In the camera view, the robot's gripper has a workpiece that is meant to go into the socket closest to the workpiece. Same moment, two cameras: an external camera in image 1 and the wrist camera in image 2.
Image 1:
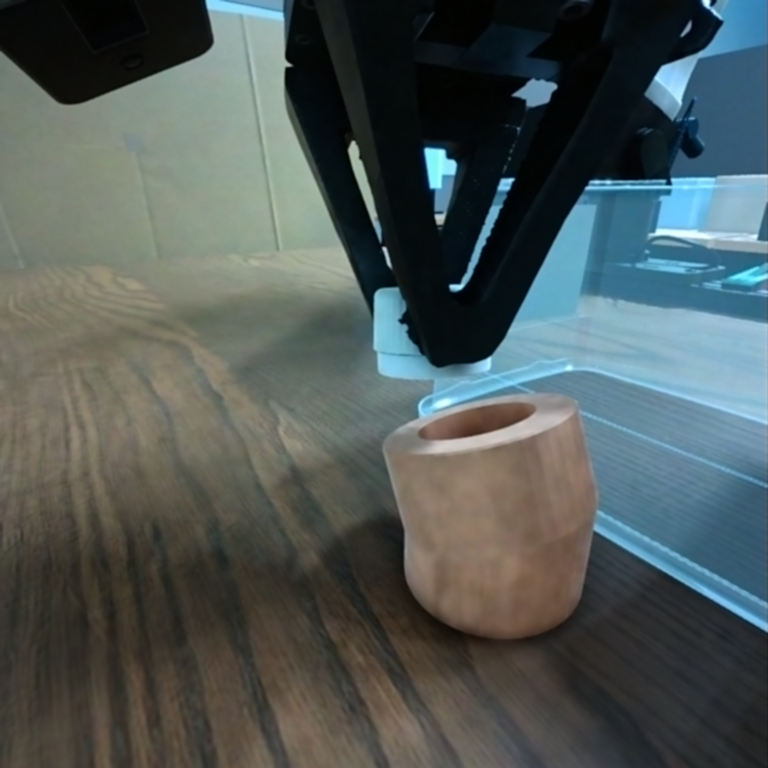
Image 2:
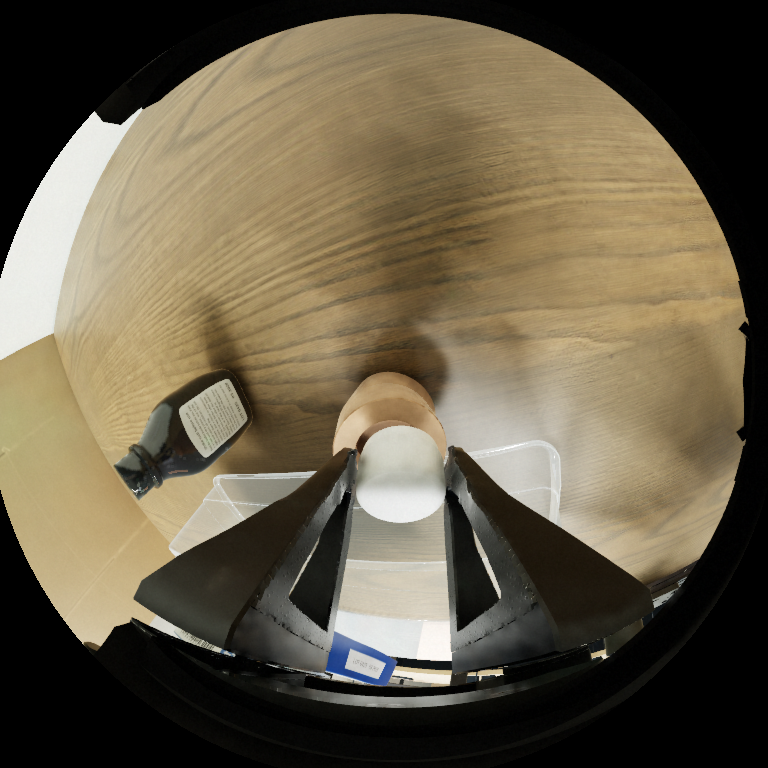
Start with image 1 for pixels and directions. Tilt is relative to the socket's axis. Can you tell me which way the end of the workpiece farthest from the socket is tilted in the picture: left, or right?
Right

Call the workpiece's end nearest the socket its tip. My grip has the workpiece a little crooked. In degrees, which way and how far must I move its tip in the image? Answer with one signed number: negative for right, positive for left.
-13°

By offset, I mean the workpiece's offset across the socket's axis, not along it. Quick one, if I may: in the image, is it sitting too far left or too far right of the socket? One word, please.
left

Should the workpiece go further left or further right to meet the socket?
right
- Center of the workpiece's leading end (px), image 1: [433, 370]
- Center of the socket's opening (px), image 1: [475, 420]
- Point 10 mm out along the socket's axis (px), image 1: [466, 383]
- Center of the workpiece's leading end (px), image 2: [400, 456]
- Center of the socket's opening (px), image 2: [390, 453]
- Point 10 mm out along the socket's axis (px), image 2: [393, 464]
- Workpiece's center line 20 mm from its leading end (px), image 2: [401, 496]
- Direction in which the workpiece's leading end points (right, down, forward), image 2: [0.04, -0.43, 0.90]
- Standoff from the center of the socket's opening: 16 mm
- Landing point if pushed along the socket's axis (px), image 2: [396, 438]
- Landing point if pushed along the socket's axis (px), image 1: [448, 426]
